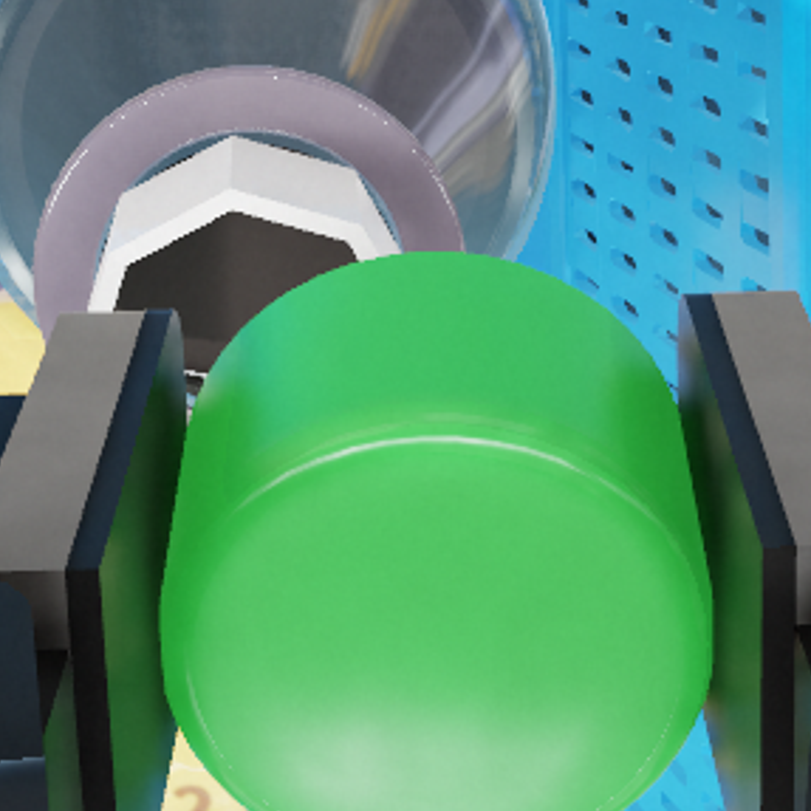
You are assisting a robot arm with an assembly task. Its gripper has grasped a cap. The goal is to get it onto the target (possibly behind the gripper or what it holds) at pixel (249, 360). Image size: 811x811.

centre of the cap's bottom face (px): (435, 475)
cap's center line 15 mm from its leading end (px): (436, 620)
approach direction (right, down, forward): [-0.07, -0.22, 0.97]
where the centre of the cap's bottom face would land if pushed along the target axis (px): (409, 325)
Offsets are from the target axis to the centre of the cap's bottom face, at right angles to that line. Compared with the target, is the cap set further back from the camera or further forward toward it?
Further forward
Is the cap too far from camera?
No
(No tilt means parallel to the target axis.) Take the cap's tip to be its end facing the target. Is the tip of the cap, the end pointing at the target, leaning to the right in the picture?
Yes
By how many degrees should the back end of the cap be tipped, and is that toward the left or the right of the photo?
4°, toward the right.
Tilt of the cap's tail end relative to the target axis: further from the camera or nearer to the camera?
further
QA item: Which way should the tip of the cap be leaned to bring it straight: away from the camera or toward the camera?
The tip should be leaned 11° away from the camera.
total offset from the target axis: 11.7 mm
